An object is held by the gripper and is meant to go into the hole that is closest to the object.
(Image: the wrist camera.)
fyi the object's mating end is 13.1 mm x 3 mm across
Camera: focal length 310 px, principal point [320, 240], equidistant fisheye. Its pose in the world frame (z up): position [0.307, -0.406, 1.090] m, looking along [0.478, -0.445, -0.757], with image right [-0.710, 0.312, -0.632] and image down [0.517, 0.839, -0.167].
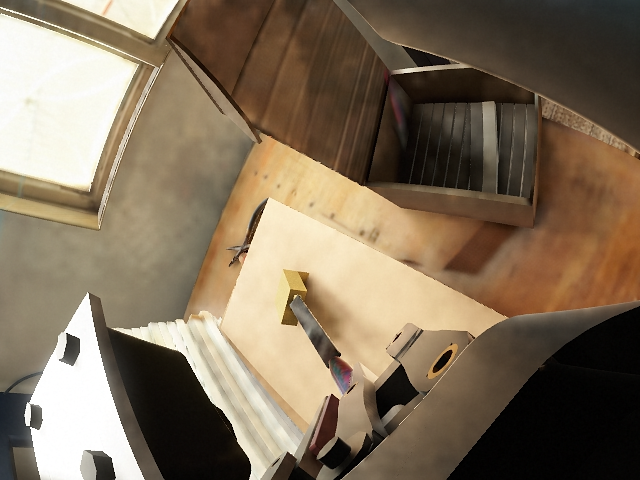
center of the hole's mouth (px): [296, 303]
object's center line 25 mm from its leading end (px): [301, 311]
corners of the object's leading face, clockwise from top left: [297, 294], [299, 295], [291, 306], [288, 305]
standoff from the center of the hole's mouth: 0.9 mm
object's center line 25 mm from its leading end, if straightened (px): [299, 314]
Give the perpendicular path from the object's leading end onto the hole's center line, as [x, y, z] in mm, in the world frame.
[1.4, 2.7, -2.9]
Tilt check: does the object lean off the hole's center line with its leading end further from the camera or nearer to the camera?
further
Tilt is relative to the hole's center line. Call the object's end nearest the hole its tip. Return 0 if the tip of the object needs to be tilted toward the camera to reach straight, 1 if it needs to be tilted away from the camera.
0
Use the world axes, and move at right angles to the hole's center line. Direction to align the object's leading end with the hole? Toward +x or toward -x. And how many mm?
1.4 mm +x
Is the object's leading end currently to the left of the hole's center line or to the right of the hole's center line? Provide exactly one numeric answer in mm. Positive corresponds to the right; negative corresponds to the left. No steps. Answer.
-0.6
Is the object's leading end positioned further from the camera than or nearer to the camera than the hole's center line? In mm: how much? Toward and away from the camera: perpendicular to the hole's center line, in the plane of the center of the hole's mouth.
4.2 mm nearer
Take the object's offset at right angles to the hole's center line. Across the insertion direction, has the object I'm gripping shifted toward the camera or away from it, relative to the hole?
It has shifted toward the camera.
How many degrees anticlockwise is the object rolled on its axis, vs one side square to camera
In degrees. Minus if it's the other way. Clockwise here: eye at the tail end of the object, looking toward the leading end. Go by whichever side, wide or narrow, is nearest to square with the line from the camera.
+22.3
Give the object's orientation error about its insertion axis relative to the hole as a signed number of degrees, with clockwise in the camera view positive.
25.2°
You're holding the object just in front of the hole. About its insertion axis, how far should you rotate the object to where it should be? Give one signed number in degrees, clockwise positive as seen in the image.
-25.2°
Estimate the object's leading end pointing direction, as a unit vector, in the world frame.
[0.56, -0.69, -0.46]
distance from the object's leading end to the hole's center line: 4.2 mm
